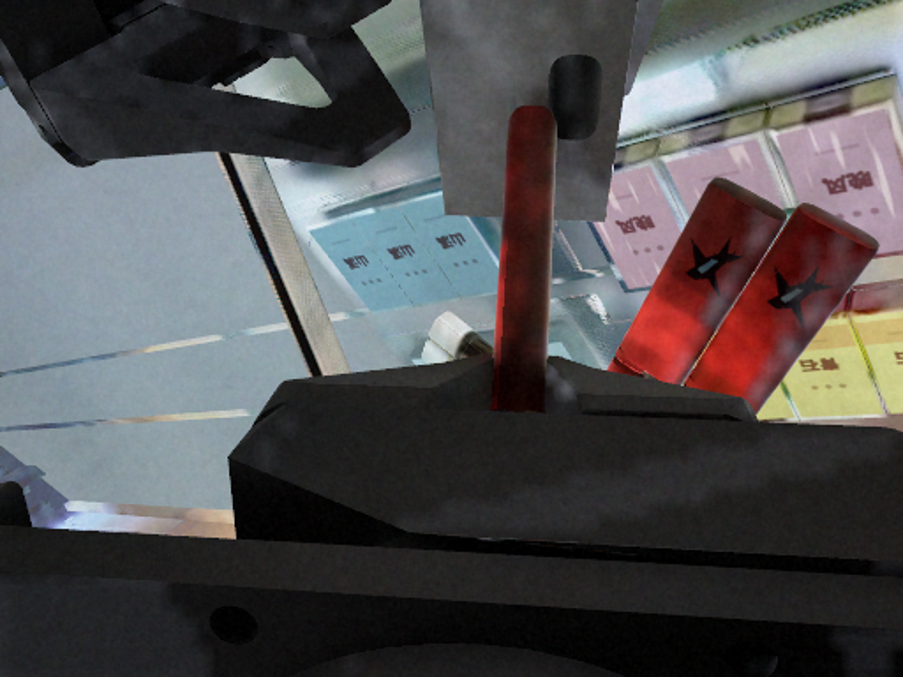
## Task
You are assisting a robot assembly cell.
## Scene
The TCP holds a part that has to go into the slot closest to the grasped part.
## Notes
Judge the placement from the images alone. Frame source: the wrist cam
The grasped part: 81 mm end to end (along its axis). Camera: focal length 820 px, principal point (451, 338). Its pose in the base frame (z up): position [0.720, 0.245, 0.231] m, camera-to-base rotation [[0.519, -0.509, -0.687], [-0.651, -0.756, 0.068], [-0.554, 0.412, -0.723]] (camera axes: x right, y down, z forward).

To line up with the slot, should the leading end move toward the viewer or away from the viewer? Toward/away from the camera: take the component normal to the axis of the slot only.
toward

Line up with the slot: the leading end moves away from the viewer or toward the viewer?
toward

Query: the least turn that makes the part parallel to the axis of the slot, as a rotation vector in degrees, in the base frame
[-6, 6, 4]

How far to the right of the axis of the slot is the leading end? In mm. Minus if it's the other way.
-8.3

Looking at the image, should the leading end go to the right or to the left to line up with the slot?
right

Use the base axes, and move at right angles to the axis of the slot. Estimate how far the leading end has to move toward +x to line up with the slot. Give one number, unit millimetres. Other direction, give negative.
9.5

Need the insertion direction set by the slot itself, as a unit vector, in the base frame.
[0.16, 0.62, -0.77]

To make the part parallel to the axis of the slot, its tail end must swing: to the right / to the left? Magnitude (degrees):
left, 1°

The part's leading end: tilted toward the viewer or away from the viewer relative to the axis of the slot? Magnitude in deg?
toward, 9°

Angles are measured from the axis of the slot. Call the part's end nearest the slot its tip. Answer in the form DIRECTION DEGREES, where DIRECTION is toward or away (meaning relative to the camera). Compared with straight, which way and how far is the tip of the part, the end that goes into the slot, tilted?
toward 9
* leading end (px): (532, 134)
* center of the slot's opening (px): (574, 100)
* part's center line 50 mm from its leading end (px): (521, 353)
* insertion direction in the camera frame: [0.11, -0.87, 0.49]
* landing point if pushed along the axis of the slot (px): (534, 119)
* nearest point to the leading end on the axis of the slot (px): (573, 115)
